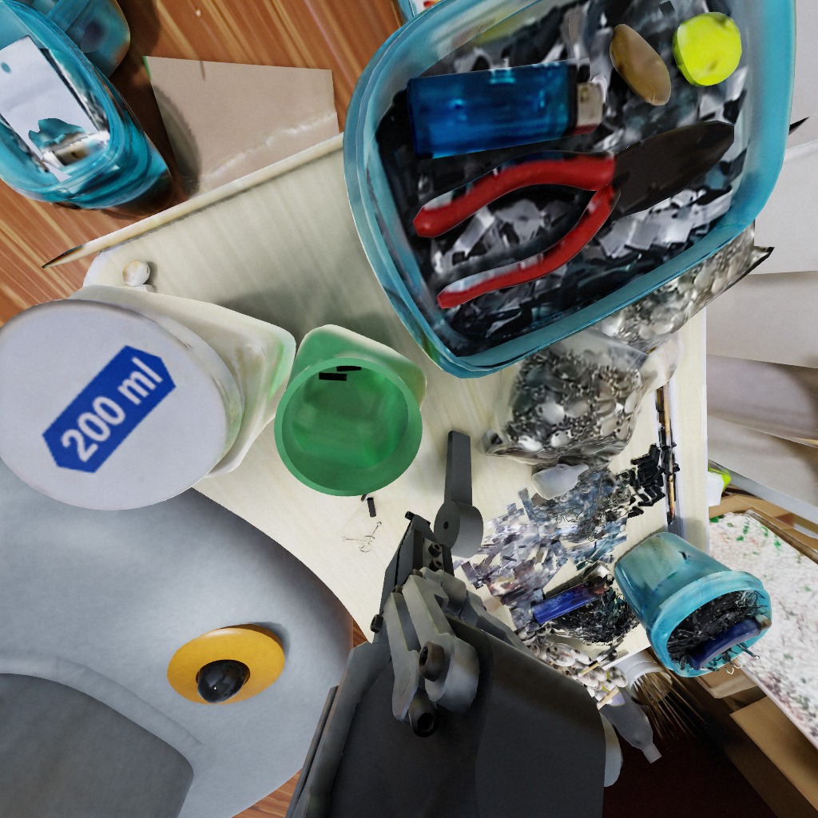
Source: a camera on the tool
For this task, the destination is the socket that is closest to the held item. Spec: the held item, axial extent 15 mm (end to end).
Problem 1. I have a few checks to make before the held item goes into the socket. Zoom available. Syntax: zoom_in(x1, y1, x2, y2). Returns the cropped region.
zoom_in(400, 490, 500, 590)
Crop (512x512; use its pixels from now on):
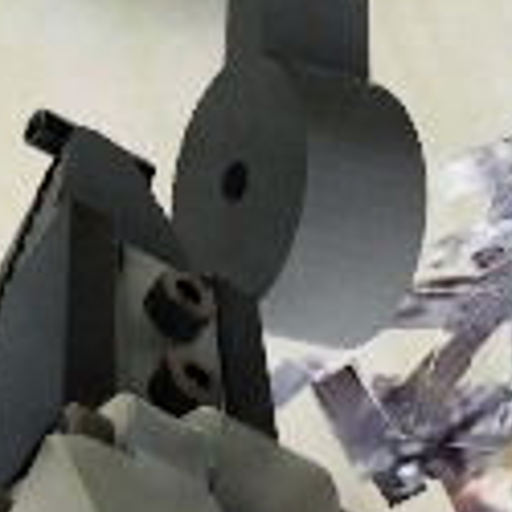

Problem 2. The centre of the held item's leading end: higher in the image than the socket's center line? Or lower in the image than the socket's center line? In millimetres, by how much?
2.3 mm lower

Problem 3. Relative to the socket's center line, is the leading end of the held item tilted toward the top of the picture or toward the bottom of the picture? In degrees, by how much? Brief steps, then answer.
Leading end at (143, 180)
10 mm back along its center line: (70, 143)
If it were straight, that would be at (66, 161)
The difference has a component of 18.5 px toward the top of the picture
At about 9.31 px/mm, that's 18.5 / 9.31 = 2.0 mm
Its tail end leans asin(2.0 / 10) = 12° that way, so its leading end points toward the bottom of the picture
So: 12° down

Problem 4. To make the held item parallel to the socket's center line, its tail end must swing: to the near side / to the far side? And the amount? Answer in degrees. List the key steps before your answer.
If it were straight, the held item would be seen about 63° from end-on
It's seen about 66° from end-on
Its tail end leans 66 - 63 = 3° to the far side, so its leading end points to the near side
So: 3° to the near side

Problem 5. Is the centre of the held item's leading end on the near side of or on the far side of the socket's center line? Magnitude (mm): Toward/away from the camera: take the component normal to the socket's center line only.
7.9 mm to the near side

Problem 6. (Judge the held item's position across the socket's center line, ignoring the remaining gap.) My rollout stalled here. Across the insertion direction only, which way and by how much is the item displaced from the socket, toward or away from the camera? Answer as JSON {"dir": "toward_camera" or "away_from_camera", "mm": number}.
{"dir": "toward_camera", "mm": 7.9}
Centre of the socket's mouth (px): (234, 182)
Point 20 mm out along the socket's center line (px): (91, 146)
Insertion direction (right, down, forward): [0.89, 0.34, 0.30]
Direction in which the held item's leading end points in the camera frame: [0.85, 0.50, 0.18]
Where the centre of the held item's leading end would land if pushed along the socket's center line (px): (264, 210)
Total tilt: 12°
